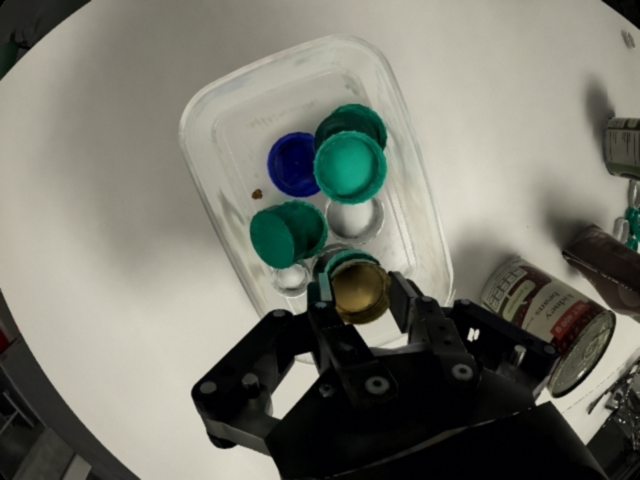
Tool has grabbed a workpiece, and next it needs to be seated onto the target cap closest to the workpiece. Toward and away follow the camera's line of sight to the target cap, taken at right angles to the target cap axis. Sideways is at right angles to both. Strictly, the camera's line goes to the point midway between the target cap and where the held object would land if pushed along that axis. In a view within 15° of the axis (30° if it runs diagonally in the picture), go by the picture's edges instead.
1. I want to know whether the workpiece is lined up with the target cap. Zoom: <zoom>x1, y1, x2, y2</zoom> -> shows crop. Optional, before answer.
<zoom>310, 210, 430, 330</zoom>
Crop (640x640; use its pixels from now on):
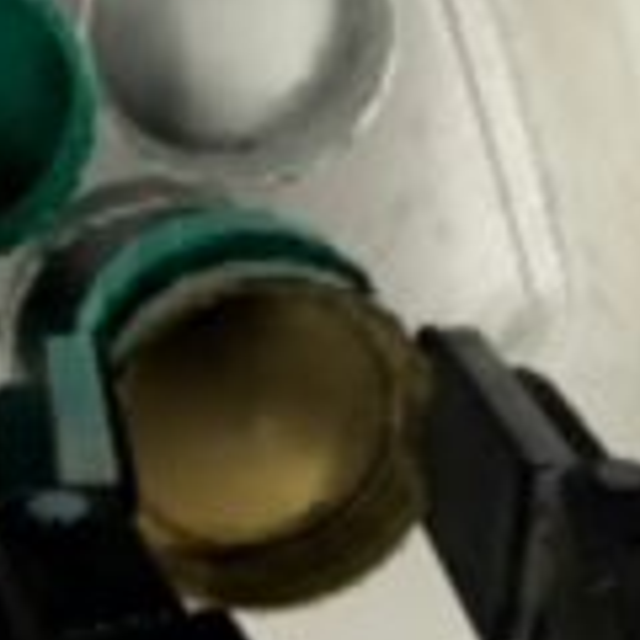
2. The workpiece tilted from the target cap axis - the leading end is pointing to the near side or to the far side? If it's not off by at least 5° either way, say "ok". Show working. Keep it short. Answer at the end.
Leading end at [253, 420]
10 mm back along its center line: [268, 450]
If it were straight, that would be at [268, 460]
The difference has a component of 9.3 px to the near side
At about 7.72 px/mm, that's 9.3 / 7.72 = 1.2 mm
Its tail end leans asin(1.2 / 10) = 7° that way, so its leading end points to the far side
Answer: Far side
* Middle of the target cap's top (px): [240, 388]
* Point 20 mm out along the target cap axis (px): [271, 466]
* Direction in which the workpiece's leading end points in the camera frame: [-0.04, -0.17, 0.99]
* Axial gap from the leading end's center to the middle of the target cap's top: 8.3 mm
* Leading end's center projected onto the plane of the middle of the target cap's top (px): [241, 389]
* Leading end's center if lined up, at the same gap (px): [252, 419]
